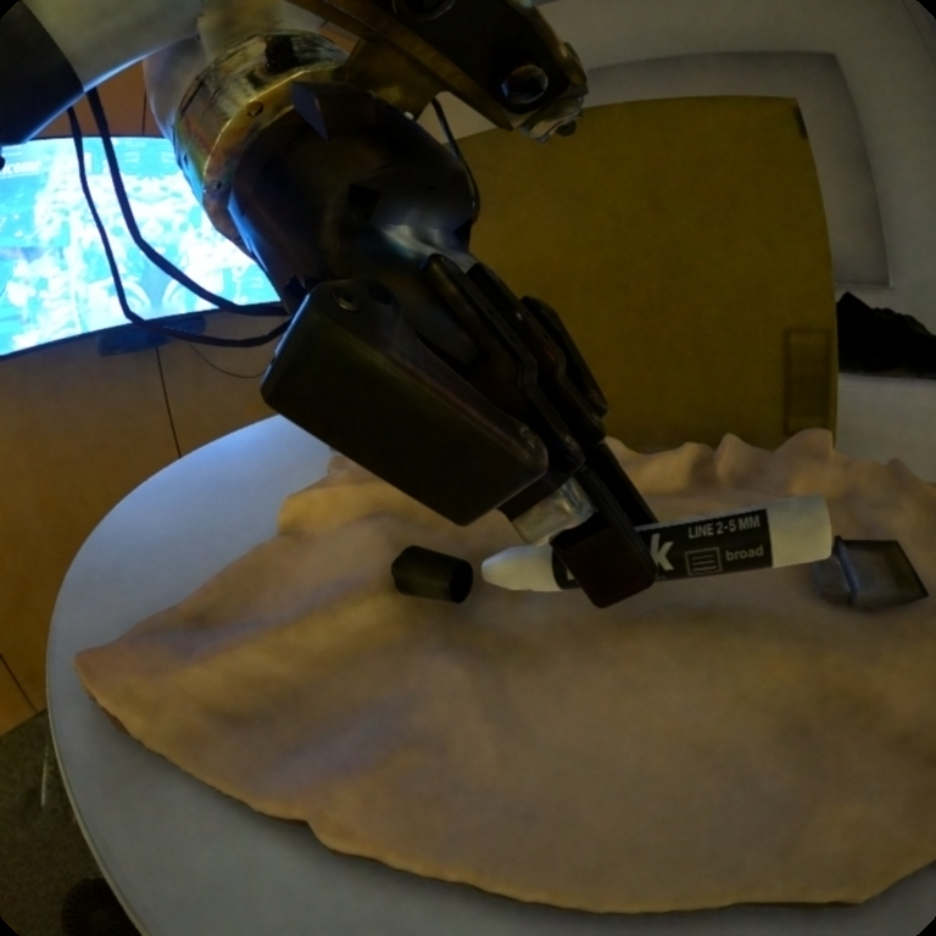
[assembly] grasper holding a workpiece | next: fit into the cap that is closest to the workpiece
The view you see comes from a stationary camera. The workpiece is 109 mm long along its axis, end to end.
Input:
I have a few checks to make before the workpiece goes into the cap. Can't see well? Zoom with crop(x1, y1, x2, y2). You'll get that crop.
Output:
crop(390, 500, 570, 680)
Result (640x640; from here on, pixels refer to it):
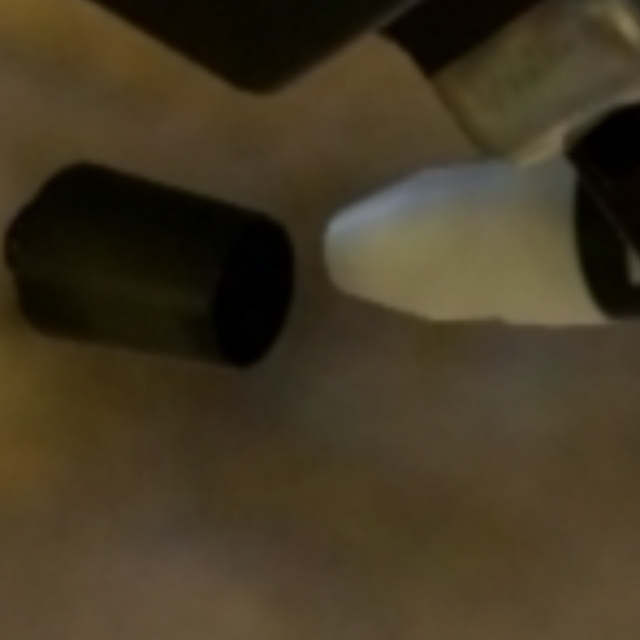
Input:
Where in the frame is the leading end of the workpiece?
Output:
(347, 251)
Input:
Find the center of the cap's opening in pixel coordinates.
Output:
(254, 293)
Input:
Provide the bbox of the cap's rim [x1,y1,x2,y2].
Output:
[213, 221, 293, 365]
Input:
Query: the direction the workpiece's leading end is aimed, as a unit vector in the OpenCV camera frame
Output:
[-0.81, 0.19, 0.56]
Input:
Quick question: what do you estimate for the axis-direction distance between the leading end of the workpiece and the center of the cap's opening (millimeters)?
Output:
7 mm
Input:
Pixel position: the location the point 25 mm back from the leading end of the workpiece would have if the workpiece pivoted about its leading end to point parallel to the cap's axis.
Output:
(586, 294)
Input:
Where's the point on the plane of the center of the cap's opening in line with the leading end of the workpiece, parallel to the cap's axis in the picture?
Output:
(290, 240)
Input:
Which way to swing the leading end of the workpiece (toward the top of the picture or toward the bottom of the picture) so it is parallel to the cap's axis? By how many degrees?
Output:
Up, 13°
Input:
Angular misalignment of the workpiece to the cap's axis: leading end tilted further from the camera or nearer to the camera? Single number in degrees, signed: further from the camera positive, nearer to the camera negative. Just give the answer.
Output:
8
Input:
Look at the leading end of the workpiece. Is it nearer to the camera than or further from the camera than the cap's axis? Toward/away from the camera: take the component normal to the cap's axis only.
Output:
Further
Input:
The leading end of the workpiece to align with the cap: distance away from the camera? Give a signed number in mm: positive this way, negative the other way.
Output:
-5
